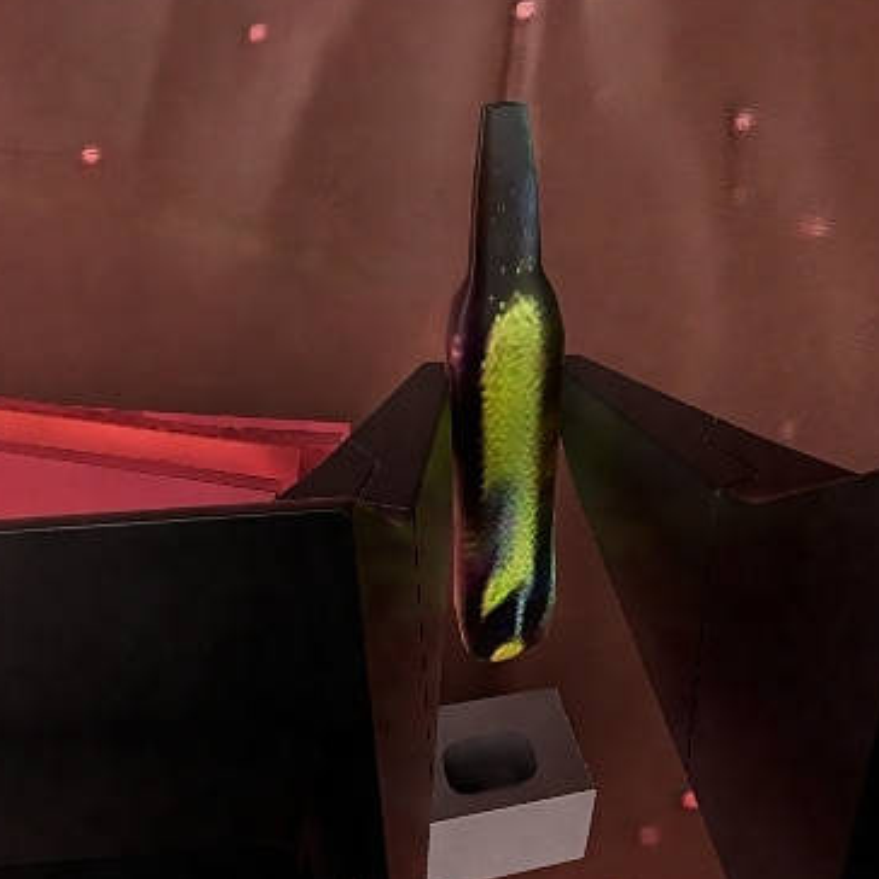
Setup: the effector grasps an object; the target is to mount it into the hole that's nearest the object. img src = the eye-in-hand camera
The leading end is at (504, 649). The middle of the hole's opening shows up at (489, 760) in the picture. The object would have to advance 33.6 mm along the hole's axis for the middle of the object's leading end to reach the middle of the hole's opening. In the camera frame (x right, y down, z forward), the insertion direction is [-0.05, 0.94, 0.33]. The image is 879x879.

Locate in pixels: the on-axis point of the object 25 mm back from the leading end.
(504, 564)
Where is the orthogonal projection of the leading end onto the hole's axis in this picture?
(501, 647)
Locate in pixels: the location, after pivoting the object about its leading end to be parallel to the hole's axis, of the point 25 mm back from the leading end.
(514, 552)
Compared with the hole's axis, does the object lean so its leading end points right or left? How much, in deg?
Right, 4°
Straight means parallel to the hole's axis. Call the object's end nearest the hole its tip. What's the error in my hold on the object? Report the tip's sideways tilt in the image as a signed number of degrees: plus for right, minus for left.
4°
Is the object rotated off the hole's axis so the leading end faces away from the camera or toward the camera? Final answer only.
Away
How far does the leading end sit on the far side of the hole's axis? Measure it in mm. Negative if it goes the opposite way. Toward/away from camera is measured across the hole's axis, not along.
-0.3
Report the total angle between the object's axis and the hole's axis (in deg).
8°
